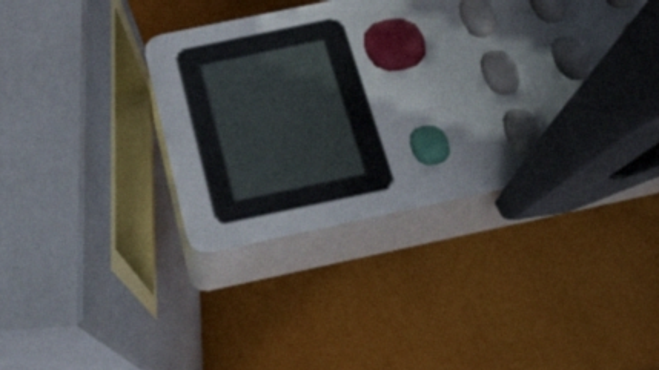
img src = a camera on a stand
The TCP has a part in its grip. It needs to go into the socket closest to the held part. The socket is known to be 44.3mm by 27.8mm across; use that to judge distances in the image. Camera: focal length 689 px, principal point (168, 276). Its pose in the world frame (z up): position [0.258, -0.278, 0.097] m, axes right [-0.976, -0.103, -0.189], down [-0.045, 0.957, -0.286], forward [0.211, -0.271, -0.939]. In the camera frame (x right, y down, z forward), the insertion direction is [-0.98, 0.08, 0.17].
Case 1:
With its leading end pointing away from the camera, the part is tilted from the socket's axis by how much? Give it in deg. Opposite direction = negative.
-12
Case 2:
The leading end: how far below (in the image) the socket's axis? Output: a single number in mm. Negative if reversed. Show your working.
Leading end at (168, 172), socket at (135, 158)
Gap along the axis ≈ 6.0 mm
Pushed straight in, it lands at (136, 175)
Its miss has a component of 16.9 px down in the image
Scale that way ≈ 5.59 px/mm
Offset = 16.9 / 5.59 = 3.0 mm
So: 3.0
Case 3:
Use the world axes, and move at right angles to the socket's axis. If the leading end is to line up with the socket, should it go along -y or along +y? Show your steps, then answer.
Move down in the image ≈ -3.0 mm, along [-0.12, 0.88, -0.45]
Move farther from the camera ≈ 1.2 mm, along [0.06, -0.45, -0.89]
y: -3.0 × 0.88 + 1.2 × -0.45 = -3.2 mm
So: -y
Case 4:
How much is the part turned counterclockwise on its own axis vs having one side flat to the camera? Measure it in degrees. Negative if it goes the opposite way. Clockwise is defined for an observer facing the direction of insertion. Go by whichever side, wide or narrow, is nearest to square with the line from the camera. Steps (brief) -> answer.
Across its leading end, its midline runs from (147, 78) to (191, 274)
Square to the camera, that would run from (145, 61) to (190, 278)
So it's rolled about 25° clockwise
So: -25
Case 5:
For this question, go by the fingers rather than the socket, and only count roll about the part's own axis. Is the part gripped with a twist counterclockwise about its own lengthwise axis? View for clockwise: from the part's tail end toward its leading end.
yes
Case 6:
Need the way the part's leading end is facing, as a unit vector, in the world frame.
[0.94, 0.30, 0.14]
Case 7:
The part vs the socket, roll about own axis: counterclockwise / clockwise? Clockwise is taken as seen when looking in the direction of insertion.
counterclockwise
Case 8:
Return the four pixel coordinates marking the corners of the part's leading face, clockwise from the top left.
(142, 40), (190, 253), (192, 292), (151, 110)
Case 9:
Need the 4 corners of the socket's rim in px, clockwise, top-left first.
(115, 6), (150, 92), (153, 295), (115, 249)
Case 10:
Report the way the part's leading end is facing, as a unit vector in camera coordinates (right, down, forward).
[-0.98, 0.21, -0.01]
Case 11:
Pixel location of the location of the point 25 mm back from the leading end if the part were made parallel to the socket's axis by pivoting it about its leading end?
(310, 157)
